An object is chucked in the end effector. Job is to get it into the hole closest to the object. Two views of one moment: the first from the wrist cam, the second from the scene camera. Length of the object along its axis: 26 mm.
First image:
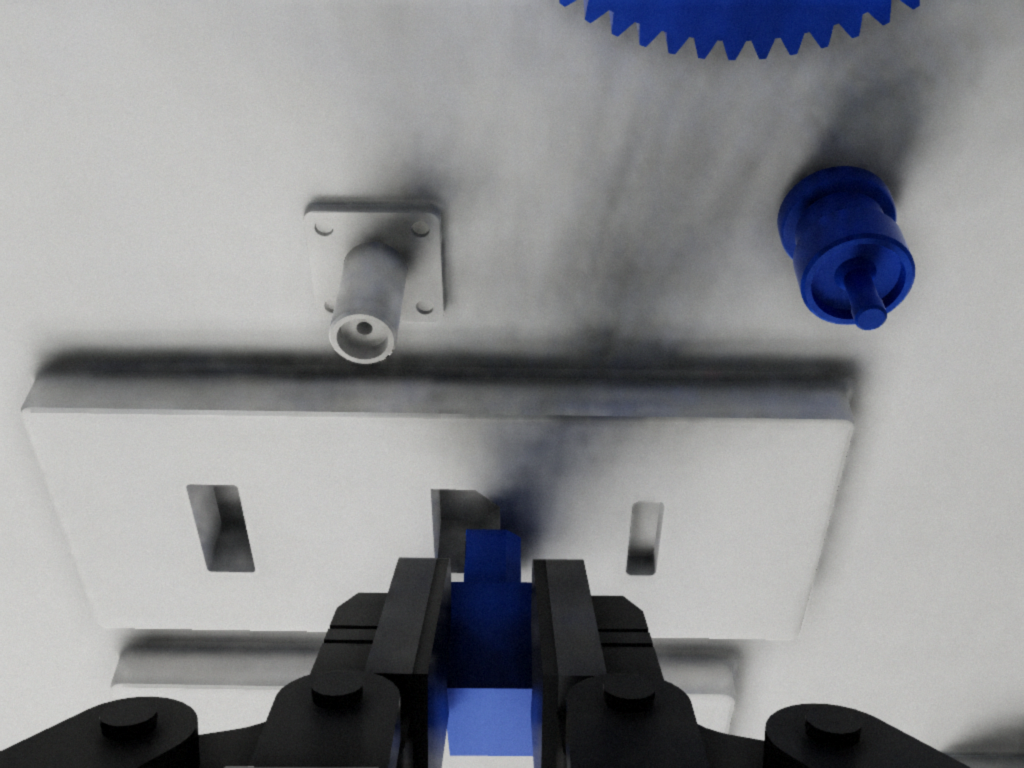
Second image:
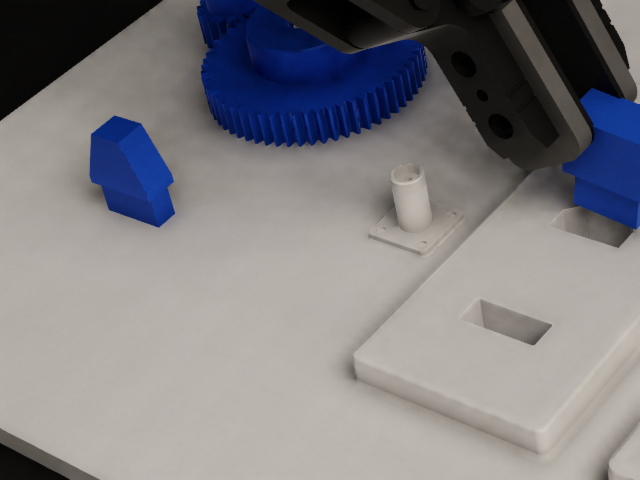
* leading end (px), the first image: (494, 560)
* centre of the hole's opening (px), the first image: (466, 533)
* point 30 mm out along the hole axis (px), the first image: (455, 703)
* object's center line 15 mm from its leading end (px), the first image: (492, 649)
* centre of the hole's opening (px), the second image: (594, 223)
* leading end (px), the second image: (613, 206)
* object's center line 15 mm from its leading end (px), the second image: (617, 156)
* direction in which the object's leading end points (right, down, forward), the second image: [0.06, 0.73, 0.68]
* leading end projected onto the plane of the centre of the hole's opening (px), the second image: (614, 216)
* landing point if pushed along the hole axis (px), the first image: (494, 545)
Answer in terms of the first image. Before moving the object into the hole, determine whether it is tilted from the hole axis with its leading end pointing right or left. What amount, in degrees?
1° left
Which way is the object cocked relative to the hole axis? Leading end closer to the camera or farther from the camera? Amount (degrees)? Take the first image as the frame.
8° closer
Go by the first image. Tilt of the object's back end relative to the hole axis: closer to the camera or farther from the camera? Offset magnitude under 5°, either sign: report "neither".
farther
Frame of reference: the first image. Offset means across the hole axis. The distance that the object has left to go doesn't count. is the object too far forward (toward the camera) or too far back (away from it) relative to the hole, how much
too far back, 2.6 mm
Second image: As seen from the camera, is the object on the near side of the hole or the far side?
far
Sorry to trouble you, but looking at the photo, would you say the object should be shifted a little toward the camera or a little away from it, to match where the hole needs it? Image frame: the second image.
toward
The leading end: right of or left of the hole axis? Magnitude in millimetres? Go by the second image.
4.7 mm right
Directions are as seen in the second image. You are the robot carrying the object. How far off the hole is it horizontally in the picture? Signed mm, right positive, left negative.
+4.7 mm
